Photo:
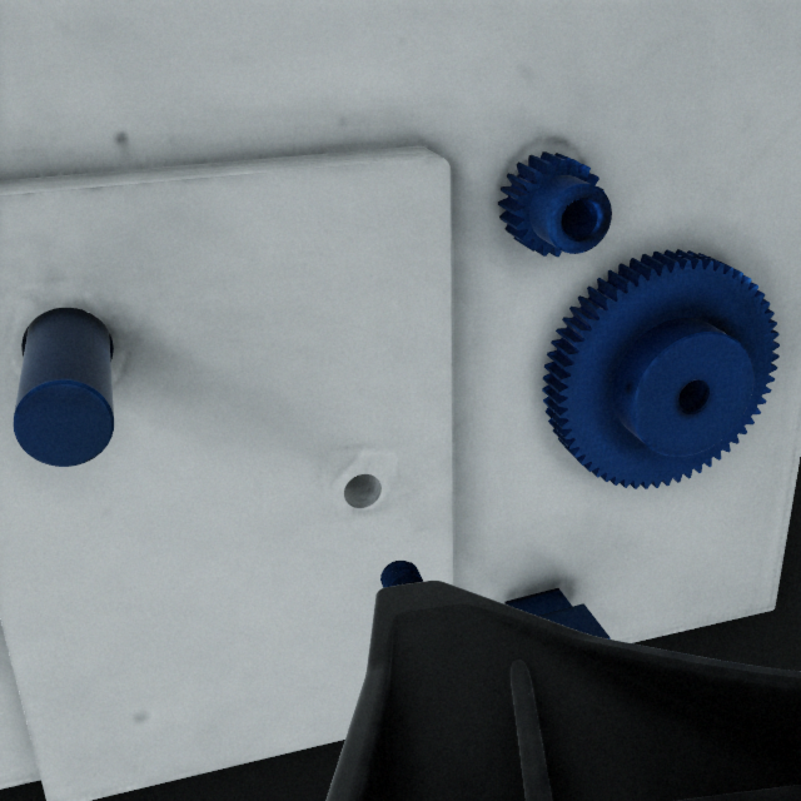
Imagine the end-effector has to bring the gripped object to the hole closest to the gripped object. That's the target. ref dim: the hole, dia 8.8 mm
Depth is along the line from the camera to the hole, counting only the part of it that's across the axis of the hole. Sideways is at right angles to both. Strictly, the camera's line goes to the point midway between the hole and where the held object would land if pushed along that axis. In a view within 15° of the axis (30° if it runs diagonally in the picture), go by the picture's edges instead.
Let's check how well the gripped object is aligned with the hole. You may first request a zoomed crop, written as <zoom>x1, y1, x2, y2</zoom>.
<zoom>290, 470, 460, 640</zoom>
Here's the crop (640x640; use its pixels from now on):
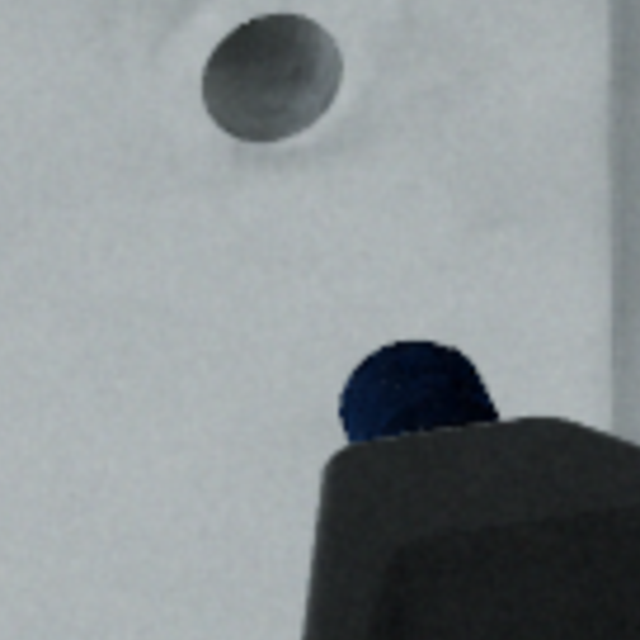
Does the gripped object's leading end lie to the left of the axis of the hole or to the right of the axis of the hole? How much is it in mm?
1.4 mm left
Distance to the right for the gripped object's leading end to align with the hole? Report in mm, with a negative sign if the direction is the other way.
1.4
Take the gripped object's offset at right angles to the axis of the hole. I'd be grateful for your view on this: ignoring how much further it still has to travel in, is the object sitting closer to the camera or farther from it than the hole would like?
farther
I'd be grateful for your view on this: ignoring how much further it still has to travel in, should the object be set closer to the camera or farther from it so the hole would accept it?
closer
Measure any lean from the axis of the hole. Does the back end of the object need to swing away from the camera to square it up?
Yes
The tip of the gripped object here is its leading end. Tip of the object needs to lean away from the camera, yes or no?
No
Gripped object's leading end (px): (412, 401)
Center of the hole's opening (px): (273, 79)
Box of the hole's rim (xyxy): [204, 15, 341, 142]
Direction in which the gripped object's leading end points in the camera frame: [-0.20, -0.29, 0.94]
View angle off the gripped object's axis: 30°
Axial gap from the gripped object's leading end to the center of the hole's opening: 31.2 mm
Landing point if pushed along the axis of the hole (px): (270, 122)
